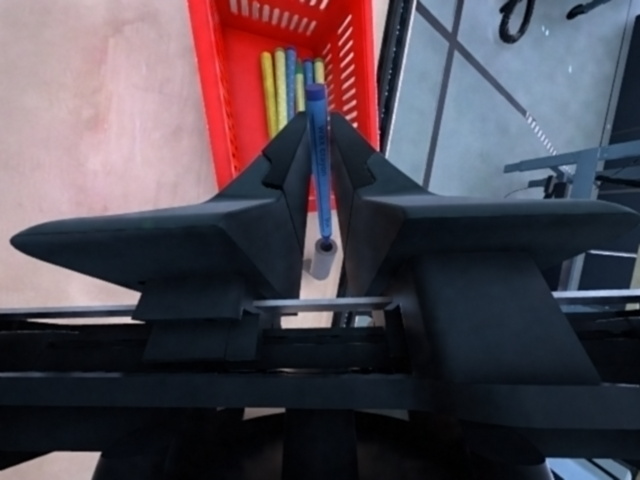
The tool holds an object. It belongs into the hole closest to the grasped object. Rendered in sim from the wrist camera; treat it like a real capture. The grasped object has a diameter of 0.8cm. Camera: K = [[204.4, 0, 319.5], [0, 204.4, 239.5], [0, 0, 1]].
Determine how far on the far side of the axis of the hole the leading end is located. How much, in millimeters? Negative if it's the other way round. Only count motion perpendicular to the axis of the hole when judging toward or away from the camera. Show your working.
Leading end at [326, 243], hole at [326, 246]
Gap along the axis ≈ 2.8 mm
Pushed straight in, it lands at [326, 246]
Its miss has a component of 0.4 px to the far side
Scale that way ≈ 1.15 px/mm
Offset = 0.4 / 1.15 = 0.3 mm
Final answer: 0.3
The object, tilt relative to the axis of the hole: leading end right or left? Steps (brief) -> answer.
Leading end at [326, 243]
50 mm back along its center line: [322, 186]
If it were straight, that would be at [341, 187]
The difference has a component of 18.2 px left
At about 1.99 px/mm, that's 18.2 / 1.99 = 9.1 mm
Its tail end leans asin(9.1 / 50) = 10° that way, so its leading end points right
Final answer: Right
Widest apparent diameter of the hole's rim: 13 px
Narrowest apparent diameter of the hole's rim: 11 px
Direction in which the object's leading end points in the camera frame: [0.07, 0.59, 0.80]
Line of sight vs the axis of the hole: 35 degrees
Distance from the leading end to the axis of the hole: 0.4 mm
